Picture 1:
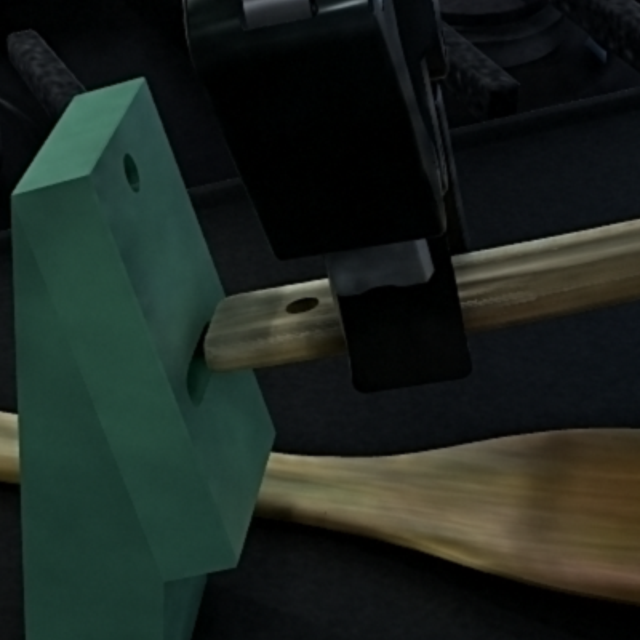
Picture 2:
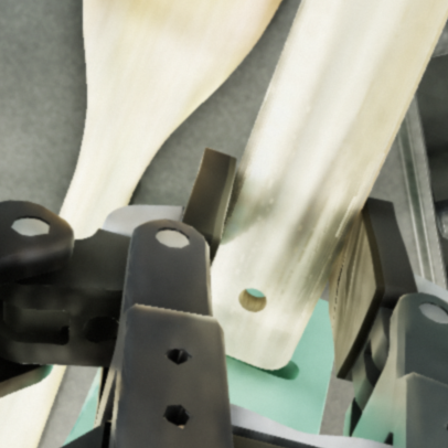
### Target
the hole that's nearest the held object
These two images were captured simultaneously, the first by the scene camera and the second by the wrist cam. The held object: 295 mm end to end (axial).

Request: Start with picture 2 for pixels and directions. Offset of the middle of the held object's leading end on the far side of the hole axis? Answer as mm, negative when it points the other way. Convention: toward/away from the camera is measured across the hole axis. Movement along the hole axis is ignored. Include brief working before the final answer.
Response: Picture 2: leading end at (232,348), hole at (246,352)
Picture 1: leading end at (214,335), hole at (203,362)
Let g be the gap along the axis, d the offset away from picture 2's camera, and s the offset to the right in picture 2
s ≈ -3.3 mm
In picture 2 it looks -0.5 mm out along the axis: 0.71 g + 0.7 d + 0.01 s = -0.5
In picture 1 it looks -4.4 mm across the axis (down is positive): 0.93 d + 0.36 s = -4.4
Solving: g = 2.7 mm, d = -3.5 mm
So: -3.5
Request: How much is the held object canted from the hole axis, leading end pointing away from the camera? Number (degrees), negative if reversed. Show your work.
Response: Leading end at (232,348)
50 mm back along its center line: (302,178)
If it were straight, that would be at (304,181)
The difference has a component of 2.0 px farther from the camera
At about 2.54 px/mm, that's 2.0 / 2.54 = 0.8 mm
Its back end leans asin(0.8 / 50) = 1° that way, so its leading end points closer to the camera
So: -1
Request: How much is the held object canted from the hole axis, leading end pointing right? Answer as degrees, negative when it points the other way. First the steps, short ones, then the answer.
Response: Leading end at (232,348)
50 mm back along its center line: (302,178)
If it were straight, that would be at (304,181)
The difference has a component of 3.3 px left
At about 5.05 px/mm, that's 3.3 / 5.05 = 0.7 mm
Its back end leans asin(0.7 / 50) = 1° that way, so its leading end points right
So: +1
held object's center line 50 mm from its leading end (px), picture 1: (476,276)
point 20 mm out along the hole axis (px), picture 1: (305,338)
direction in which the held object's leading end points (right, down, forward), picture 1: [-0.93, 0.23, 0.30]
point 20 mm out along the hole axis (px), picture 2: (271,294)
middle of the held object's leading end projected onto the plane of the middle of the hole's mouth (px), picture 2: (229,356)
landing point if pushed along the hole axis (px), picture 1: (200,339)
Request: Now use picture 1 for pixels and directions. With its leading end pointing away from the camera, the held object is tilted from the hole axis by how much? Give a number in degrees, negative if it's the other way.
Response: -1
